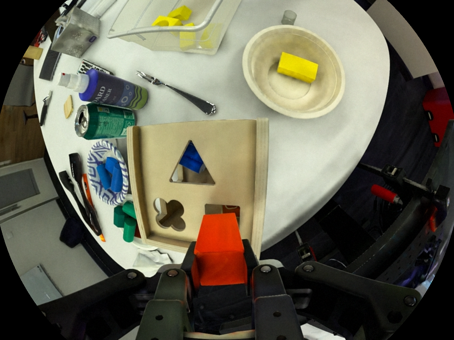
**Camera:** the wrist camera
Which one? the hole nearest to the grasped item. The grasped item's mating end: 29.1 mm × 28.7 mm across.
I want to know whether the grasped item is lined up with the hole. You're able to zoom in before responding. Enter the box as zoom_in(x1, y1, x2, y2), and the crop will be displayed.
zoom_in(150, 170, 260, 280)
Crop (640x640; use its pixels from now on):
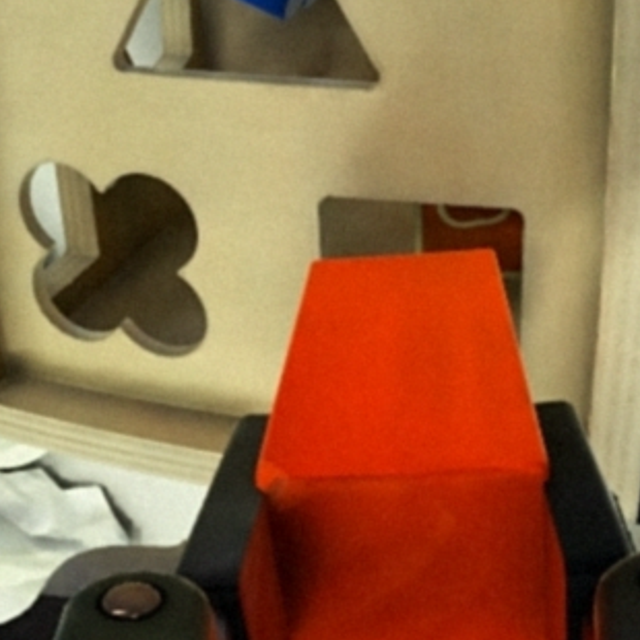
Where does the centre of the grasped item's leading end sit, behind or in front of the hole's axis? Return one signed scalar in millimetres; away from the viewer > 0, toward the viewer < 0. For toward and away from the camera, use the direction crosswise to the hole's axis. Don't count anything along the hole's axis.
+0.1
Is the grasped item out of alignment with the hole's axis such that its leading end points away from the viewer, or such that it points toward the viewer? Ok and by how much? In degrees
Away, 9 degrees
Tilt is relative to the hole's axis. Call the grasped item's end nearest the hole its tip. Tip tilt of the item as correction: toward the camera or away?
As correction, the tip should be tilted 9° toward the camera.
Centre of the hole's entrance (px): [420, 295]
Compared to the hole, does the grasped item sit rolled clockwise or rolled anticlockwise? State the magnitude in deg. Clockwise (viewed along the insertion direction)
Anticlockwise, 5 degrees
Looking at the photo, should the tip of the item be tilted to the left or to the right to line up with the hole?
To the right.
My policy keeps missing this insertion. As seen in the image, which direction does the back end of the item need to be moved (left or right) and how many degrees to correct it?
Left, 10 degrees
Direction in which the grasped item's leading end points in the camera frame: [-0.05, -0.10, 0.99]
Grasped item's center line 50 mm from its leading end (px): [415, 525]
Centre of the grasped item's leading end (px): [409, 334]
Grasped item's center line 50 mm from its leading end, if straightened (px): [325, 546]
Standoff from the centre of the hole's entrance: 12.9 mm
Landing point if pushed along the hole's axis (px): [424, 297]
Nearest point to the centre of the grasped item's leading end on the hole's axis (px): [405, 332]
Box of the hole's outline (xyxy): [317, 195, 524, 386]
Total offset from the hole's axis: 0.8 mm
